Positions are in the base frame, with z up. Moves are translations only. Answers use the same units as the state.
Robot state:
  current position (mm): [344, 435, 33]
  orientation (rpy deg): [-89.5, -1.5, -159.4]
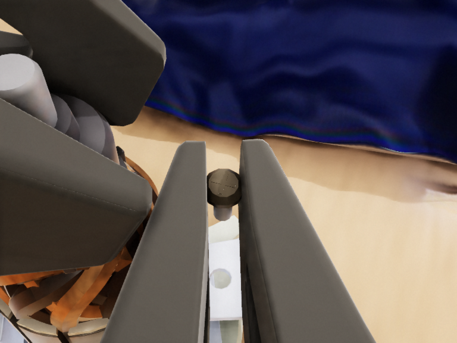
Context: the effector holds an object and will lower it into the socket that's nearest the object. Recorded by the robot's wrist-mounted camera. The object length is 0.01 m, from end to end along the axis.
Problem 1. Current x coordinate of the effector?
344 mm

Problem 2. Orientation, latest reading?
[-89.5, -1.5, -159.4]
